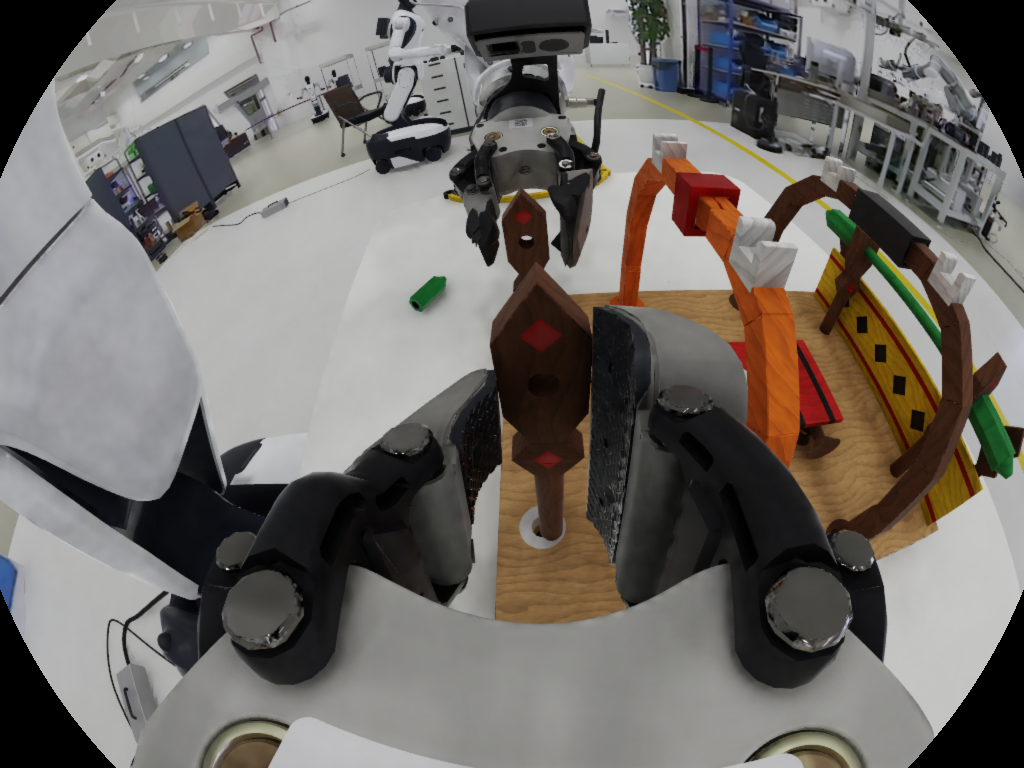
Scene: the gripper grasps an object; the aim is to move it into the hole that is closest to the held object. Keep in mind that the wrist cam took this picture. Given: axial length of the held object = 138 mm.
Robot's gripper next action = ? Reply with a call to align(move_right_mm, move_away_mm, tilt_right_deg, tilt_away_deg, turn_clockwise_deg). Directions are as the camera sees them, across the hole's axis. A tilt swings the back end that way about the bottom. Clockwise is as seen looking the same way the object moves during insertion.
align(-4.0, 6.3, -2, -6, 0)
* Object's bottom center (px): [551, 533]
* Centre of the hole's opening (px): [542, 526]
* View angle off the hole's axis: 17°
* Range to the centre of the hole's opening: 20.0 cm
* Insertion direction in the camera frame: [0.13, 0.62, 0.77]
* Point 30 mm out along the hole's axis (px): [538, 507]
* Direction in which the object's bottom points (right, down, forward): [0.10, 0.71, 0.70]
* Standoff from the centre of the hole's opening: 7.2 mm
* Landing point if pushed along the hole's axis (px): [552, 536]
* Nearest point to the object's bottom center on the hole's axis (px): [541, 522]
